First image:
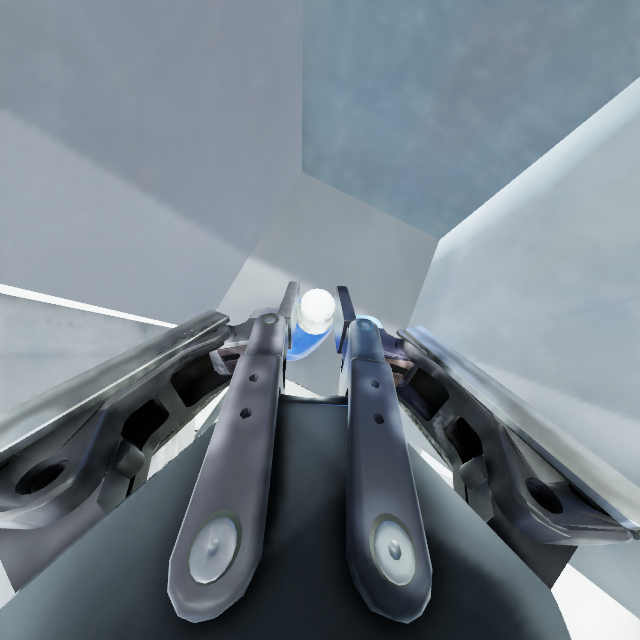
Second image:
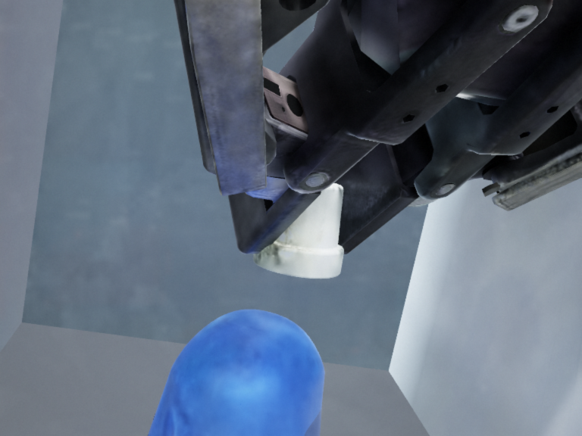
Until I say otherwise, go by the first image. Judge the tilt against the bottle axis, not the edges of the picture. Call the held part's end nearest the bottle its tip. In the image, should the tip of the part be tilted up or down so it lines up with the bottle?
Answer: up
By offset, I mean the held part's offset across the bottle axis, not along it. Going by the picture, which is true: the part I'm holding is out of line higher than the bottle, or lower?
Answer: higher
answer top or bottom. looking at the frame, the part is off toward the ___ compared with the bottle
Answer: top
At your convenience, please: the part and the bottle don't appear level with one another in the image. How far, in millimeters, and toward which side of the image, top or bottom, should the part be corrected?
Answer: Toward the bottom, 3 mm
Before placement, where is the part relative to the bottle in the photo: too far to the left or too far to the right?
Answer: It's too far to the right.
